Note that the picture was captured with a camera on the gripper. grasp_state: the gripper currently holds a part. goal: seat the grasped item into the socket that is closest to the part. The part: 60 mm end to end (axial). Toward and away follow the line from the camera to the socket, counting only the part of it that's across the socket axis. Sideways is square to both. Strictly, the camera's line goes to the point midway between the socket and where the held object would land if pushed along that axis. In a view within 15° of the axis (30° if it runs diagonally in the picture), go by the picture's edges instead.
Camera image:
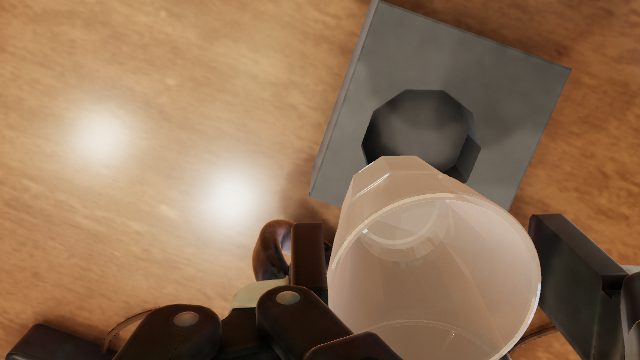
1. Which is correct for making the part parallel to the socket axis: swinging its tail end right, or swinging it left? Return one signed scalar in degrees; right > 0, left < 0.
-2
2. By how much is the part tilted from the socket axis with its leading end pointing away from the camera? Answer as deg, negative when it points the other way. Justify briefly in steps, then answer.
Leading end at (395, 203)
50 mm back along its center line: (426, 275)
If it were straight, that would be at (413, 263)
The difference has a component of 16.5 px farther from the camera
At about 3.57 px/mm, that's 16.5 / 3.57 = 4.6 mm
Its tail end leans asin(4.6 / 50) = 5° that way, so its leading end points closer to the camera
Answer: -5
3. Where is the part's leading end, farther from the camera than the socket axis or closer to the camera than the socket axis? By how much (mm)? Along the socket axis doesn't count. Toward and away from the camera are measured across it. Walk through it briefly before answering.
Leading end at (395, 203), socket at (421, 146)
Gap along the axis ≈ 47.9 mm
Pushed straight in, it lands at (385, 167)
Its miss has a component of 4.6 px farther from the camera
Scale that way ≈ 2.4 px/mm
Offset = 4.6 / 2.4 = 1.9 mm
Answer: farther, 1.9 mm
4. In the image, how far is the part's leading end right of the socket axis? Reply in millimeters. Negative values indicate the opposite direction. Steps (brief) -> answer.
Leading end at (395, 203), socket at (421, 146)
Gap along the axis ≈ 47.9 mm
Pushed straight in, it lands at (385, 167)
Its miss has a component of 41.1 px left
Scale that way ≈ 2.51 px/mm
Offset = 41.1 / 2.51 = 16.4 mm
Answer: -16.4
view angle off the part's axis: 24°
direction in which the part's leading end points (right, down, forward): [-0.05, -0.34, 0.94]
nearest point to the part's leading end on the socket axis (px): (439, 179)
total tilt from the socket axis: 6°
